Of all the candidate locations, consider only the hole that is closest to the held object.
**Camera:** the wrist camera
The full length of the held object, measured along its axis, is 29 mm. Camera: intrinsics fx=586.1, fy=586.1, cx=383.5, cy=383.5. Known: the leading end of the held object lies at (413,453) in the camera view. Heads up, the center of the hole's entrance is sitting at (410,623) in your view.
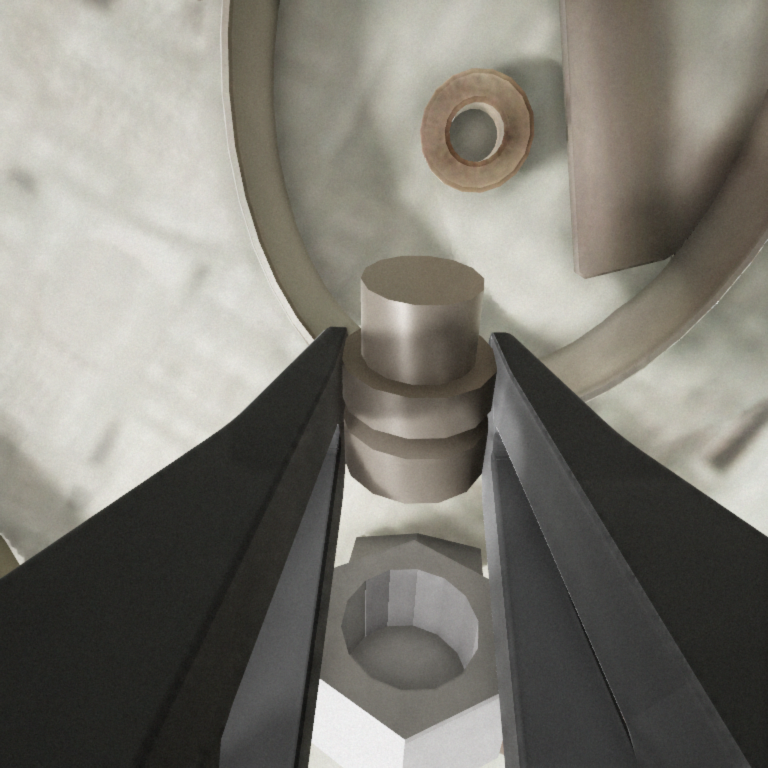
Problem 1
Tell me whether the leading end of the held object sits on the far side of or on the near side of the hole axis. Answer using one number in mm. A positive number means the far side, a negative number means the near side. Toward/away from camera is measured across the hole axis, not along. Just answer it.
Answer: +5.2
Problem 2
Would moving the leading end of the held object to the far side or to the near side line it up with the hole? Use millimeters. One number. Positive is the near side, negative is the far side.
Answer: +5.2
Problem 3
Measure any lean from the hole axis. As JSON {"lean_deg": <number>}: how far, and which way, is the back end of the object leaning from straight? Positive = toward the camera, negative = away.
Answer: {"lean_deg": 2}
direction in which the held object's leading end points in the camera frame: [-0.03, 0.83, 0.55]
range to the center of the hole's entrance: 11.4 cm
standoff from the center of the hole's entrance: 34.4 mm
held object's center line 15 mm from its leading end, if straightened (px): (418,371)
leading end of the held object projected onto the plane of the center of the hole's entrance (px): (403,598)
